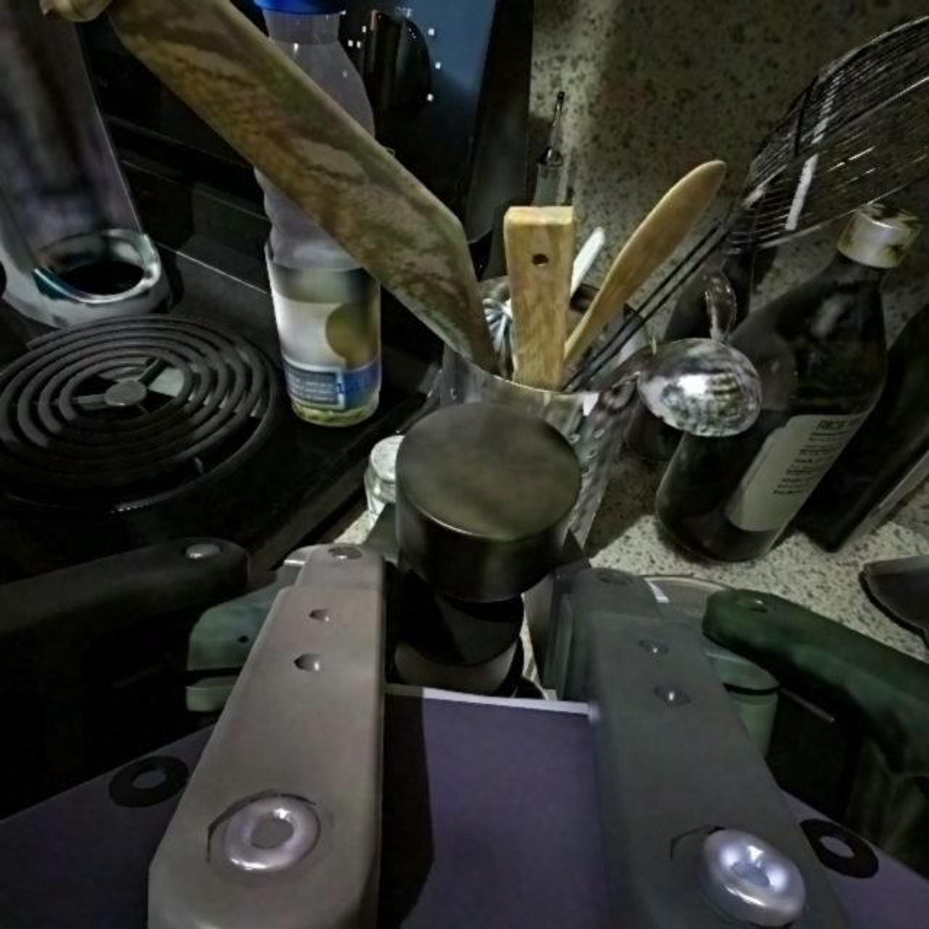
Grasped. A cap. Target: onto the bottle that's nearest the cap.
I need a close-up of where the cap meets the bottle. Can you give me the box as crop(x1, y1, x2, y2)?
crop(300, 460, 630, 790)
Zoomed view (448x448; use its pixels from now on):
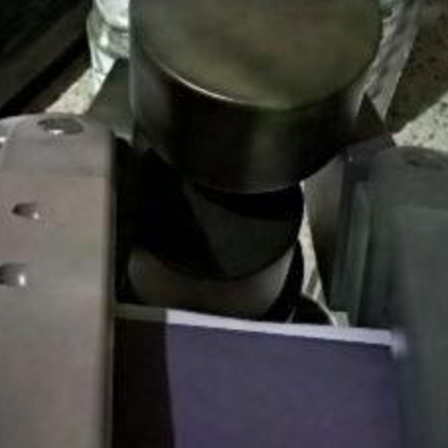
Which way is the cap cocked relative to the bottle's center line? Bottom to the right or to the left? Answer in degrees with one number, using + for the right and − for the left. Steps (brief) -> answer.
Bottom at [241, 99]
10 mm back along its center line: [249, 51]
If it were straight, that would be at [249, 50]
The difference has a component of 0.2 px to the left
At about 7.91 px/mm, that's 0.2 / 7.91 = 0.0 mm
Its back end leans asin(0.0 / 10) = 0° that way
Answer: 0
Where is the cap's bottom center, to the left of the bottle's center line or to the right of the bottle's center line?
right
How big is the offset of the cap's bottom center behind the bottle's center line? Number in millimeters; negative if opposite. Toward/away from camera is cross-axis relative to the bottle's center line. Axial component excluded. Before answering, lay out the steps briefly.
Bottom at [241, 99], bottle at [216, 194]
Gap along the axis ≈ 11.1 mm
Pushed straight on, it lands at [234, 146]
Its miss has a component of 50.4 px away from the viewer
Scale that way ≈ 6.02 px/mm
Offset = 50.4 / 6.02 = 8.4 mm
Answer: 8.4
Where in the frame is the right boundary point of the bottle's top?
[305, 208]
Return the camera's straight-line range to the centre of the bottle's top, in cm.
11.5 cm
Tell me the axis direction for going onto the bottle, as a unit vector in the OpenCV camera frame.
[-0.08, 0.70, 0.71]
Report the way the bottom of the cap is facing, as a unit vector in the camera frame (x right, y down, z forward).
[-0.08, 0.68, 0.73]
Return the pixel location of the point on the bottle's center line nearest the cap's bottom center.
[222, 148]
